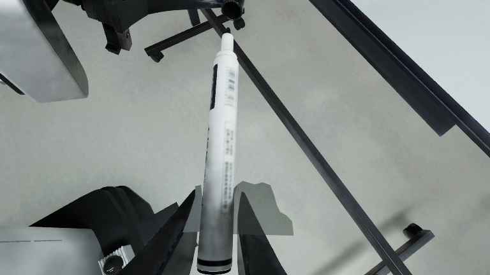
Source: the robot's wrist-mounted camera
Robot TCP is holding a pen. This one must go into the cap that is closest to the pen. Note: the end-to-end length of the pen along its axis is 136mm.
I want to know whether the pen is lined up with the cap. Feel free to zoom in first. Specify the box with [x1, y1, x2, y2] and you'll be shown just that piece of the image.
[180, 0, 280, 100]
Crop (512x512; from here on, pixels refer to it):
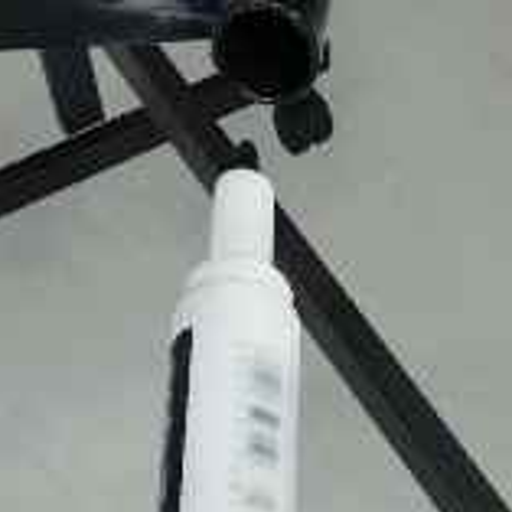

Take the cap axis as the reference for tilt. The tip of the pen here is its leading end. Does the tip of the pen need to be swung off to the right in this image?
Yes.

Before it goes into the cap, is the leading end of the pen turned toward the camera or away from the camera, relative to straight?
toward

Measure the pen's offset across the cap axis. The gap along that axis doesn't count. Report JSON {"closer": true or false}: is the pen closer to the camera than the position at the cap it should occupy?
{"closer": false}

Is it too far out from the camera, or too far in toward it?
Too far out from the camera, 1.8 mm.
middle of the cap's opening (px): [265, 56]
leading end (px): [247, 142]
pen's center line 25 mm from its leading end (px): [237, 309]
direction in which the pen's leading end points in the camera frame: [0.02, -0.95, 0.30]
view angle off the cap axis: 37.0 deg
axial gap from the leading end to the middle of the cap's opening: 13.6 mm
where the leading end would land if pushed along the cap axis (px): [266, 69]
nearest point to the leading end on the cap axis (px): [245, 129]
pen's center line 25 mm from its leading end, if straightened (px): [208, 292]
